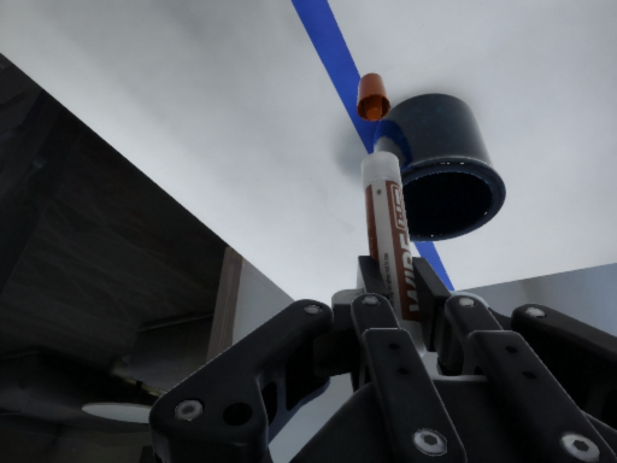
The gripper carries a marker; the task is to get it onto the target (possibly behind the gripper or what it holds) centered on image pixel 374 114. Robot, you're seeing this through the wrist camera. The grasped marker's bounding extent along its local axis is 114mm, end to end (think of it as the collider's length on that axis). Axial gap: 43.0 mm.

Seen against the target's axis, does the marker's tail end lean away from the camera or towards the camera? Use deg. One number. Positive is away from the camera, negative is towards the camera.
5

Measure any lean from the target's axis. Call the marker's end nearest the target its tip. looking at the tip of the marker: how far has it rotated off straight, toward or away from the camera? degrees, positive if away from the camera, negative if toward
-5°

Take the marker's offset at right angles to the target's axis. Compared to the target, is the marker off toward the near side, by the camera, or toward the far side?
Toward the near side, 4.8 mm.

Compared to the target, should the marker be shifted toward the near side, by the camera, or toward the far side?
Toward the far side, 4.8 mm.

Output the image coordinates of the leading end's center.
(379, 163)

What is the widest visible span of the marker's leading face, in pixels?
37 px

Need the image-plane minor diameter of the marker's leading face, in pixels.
24 px

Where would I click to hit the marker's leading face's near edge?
(378, 151)

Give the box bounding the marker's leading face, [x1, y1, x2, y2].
[361, 150, 398, 175]

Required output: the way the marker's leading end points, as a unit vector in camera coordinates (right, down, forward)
[0.00, -0.86, 0.51]

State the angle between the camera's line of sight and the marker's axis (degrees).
50°

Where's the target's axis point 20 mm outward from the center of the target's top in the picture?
(376, 138)

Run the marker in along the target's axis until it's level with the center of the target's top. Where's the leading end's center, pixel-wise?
(373, 107)

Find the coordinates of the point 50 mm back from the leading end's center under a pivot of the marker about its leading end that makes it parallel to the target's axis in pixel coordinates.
(388, 250)

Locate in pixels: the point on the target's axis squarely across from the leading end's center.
(379, 170)
